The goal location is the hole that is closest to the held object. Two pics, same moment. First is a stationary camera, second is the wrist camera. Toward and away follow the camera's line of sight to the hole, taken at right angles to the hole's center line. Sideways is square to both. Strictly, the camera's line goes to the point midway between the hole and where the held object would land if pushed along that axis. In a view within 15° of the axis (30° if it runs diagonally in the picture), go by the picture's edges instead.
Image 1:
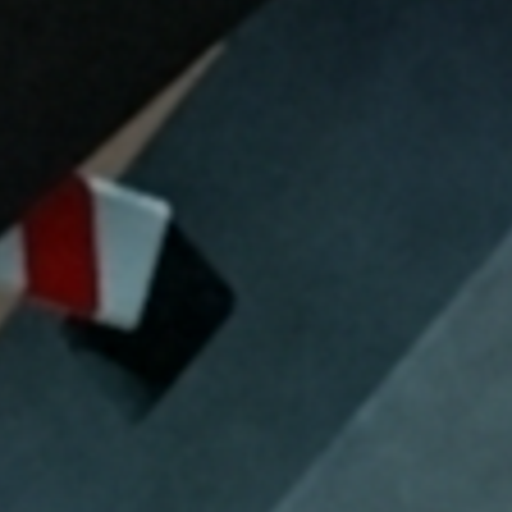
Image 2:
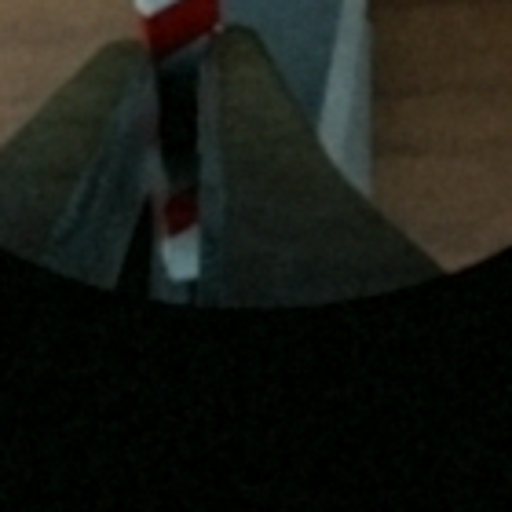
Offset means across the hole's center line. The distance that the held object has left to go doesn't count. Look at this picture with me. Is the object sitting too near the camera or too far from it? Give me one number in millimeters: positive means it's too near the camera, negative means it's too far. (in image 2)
+2.1 mm

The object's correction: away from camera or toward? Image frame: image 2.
Away from the camera.

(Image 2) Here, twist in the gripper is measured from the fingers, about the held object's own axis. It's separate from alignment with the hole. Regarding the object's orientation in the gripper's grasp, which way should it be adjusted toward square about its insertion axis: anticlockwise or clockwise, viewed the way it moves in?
Clockwise

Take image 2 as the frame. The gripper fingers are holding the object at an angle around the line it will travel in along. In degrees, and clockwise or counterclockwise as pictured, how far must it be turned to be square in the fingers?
14 degrees, clockwise

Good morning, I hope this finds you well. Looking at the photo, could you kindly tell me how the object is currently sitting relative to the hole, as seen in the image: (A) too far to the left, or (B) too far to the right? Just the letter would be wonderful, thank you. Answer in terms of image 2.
A

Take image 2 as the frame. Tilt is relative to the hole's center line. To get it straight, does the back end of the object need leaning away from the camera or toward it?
Toward the camera

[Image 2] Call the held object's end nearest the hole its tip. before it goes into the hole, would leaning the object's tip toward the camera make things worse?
yes

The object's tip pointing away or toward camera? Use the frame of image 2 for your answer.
toward

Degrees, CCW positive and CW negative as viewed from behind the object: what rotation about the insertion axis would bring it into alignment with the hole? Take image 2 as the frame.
-25°
